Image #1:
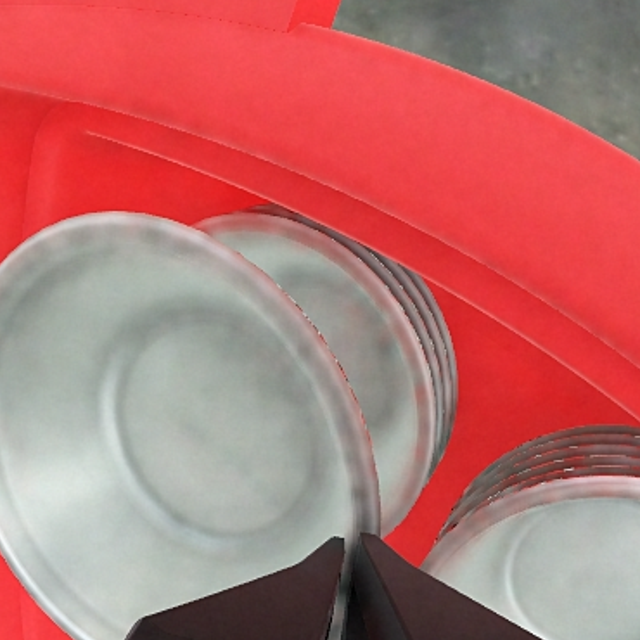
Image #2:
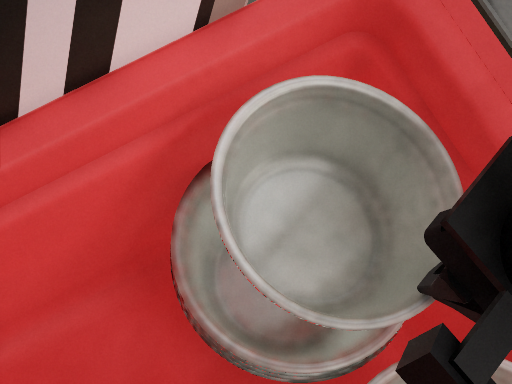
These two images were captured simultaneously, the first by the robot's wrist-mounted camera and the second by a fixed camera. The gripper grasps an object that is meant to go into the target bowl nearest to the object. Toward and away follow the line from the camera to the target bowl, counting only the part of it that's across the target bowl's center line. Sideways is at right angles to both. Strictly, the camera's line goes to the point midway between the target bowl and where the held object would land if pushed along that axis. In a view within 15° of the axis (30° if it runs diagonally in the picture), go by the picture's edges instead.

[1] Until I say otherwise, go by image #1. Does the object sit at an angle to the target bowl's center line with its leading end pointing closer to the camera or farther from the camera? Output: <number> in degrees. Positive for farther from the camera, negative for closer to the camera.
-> 9.5
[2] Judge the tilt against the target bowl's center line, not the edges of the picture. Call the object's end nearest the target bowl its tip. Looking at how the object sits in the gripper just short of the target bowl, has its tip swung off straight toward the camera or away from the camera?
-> Its tip has swung 9.5° away from the camera.
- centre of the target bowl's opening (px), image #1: (250, 405)
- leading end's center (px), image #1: (210, 431)
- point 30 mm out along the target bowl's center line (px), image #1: (204, 434)
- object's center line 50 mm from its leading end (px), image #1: (121, 484)
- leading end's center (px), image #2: (307, 234)
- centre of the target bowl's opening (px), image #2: (297, 250)
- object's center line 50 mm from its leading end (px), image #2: (338, 202)
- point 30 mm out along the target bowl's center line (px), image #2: (306, 232)
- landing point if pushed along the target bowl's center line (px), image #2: (299, 251)
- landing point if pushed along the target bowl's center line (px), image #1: (252, 405)
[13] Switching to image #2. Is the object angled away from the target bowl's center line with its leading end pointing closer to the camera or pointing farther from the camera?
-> closer
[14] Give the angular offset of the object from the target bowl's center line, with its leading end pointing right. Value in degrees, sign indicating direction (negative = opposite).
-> -8.1
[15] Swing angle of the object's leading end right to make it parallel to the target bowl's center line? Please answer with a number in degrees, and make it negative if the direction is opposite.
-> 8.1
